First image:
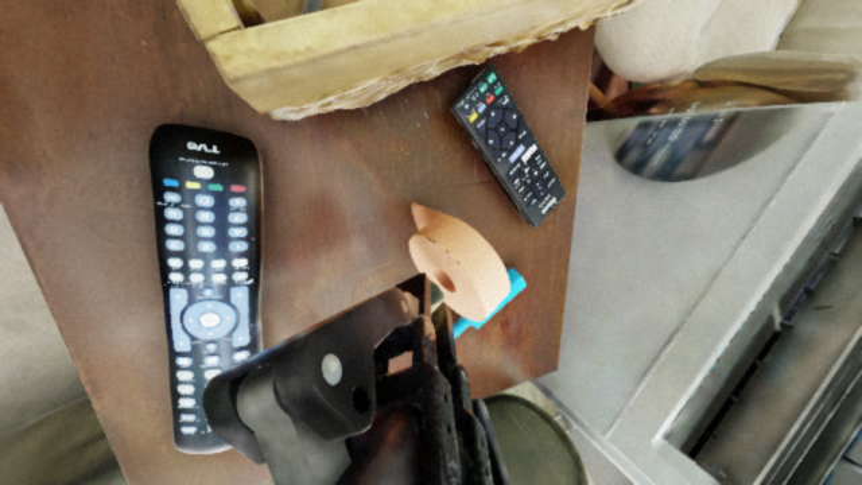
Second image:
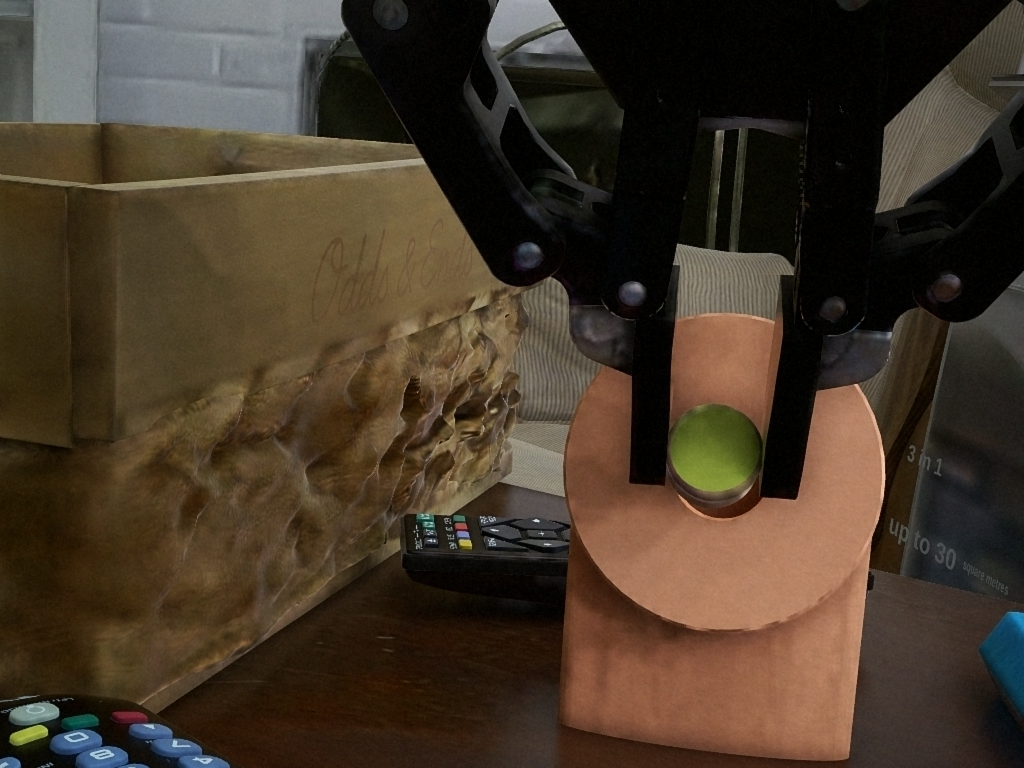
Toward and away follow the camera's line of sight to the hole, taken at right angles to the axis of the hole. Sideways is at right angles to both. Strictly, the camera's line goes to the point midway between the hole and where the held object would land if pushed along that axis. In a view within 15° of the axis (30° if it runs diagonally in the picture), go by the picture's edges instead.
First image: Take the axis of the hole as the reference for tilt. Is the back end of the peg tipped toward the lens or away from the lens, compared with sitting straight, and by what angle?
Toward the lens, 4°

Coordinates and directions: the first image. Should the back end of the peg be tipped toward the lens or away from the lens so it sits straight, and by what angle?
Away from the lens, 4°

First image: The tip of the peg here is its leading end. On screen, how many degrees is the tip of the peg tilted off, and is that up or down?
6°, up

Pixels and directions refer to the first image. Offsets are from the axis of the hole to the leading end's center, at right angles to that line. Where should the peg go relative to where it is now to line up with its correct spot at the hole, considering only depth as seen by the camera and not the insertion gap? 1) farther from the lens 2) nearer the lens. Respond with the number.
1
